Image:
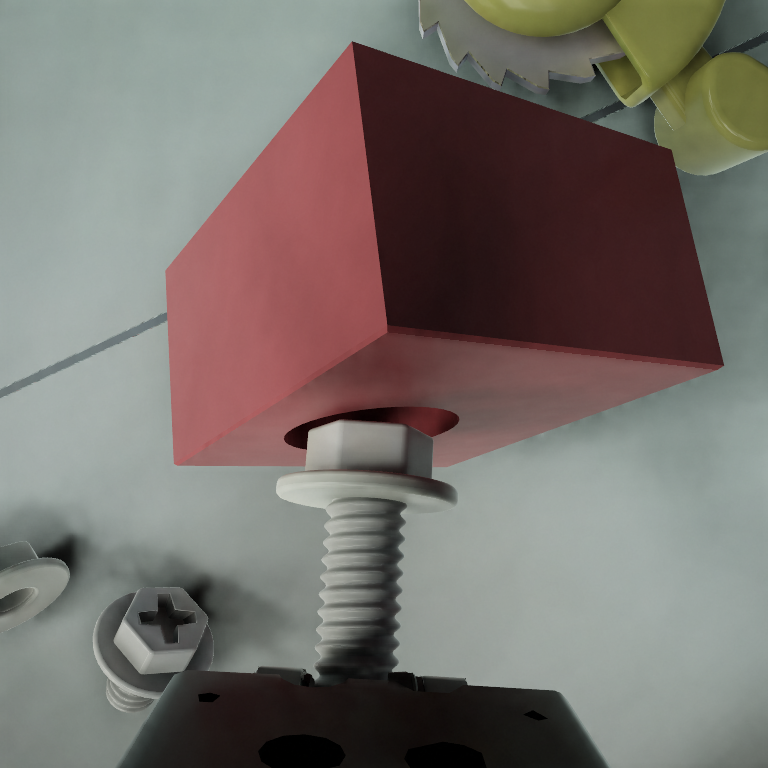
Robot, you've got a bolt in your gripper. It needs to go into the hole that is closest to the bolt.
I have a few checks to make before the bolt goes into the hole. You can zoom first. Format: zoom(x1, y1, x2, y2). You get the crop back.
zoom(170, 358, 580, 768)
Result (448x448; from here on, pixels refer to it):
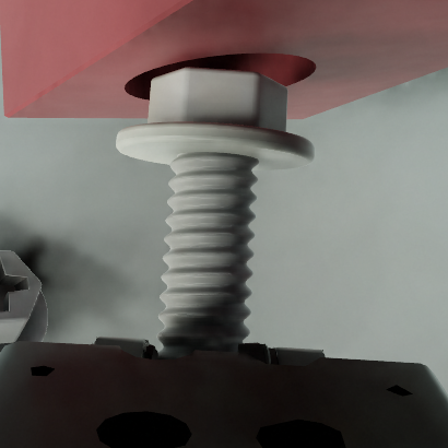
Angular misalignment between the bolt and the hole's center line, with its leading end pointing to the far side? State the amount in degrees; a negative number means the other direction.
0
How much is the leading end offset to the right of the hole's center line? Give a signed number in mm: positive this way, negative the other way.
-0.1
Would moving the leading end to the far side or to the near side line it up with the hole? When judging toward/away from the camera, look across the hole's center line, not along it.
far side
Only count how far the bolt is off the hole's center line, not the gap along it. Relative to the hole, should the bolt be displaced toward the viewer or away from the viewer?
Away from the viewer
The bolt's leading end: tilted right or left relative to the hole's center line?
right
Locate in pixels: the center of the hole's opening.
[220, 79]
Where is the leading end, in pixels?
[220, 79]
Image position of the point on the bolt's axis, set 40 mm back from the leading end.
[204, 317]
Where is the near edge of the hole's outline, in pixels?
[218, 55]
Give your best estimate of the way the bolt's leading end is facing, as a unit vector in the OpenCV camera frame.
[0.06, -0.96, 0.27]
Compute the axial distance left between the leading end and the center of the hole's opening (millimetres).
2.1 mm
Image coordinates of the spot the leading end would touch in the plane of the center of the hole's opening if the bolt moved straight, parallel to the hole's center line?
[218, 68]
